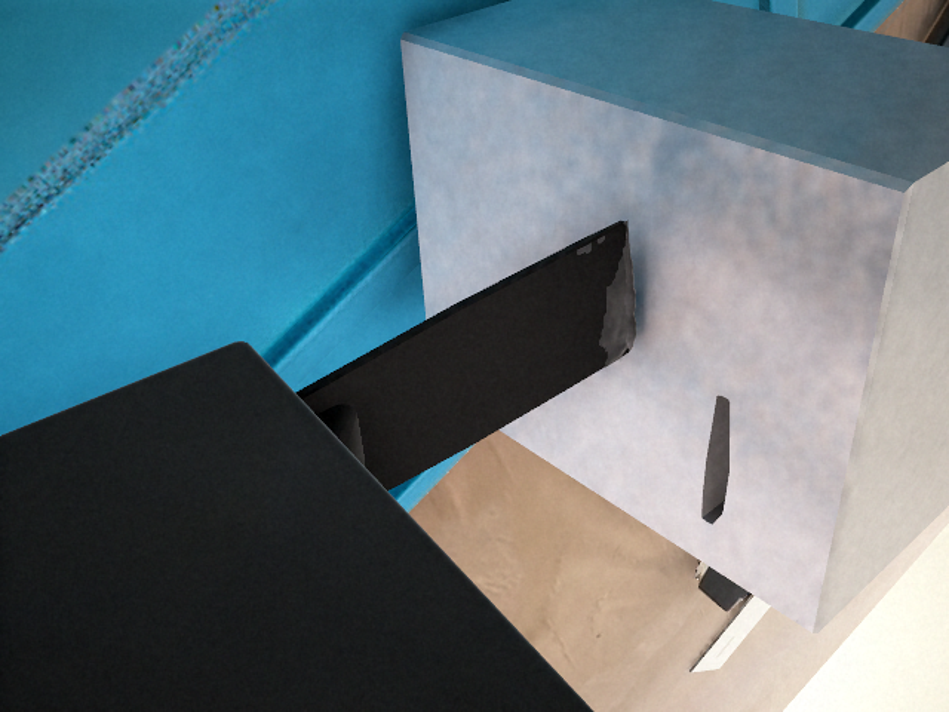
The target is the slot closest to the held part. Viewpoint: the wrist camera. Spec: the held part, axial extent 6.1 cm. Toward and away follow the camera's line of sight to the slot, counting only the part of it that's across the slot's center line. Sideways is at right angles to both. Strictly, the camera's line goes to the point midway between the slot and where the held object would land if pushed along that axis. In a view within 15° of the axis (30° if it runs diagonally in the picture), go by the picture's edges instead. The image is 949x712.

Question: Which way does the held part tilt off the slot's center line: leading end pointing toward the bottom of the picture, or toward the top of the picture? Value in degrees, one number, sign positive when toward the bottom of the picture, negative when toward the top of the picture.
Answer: 0
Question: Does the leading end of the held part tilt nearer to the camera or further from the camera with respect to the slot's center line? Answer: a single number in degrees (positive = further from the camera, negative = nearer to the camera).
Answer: -1
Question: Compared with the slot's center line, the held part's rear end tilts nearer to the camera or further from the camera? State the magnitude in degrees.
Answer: 1° further
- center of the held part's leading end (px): [635, 286]
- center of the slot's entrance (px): [717, 463]
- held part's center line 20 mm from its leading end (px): [473, 376]
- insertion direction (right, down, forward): [0.75, -0.40, 0.53]
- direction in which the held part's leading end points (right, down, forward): [0.76, -0.41, 0.51]
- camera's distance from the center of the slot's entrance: 9.8 cm
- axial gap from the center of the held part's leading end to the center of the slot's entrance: 1 mm
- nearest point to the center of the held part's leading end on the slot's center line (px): [713, 467]
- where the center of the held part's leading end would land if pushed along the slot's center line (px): [640, 284]
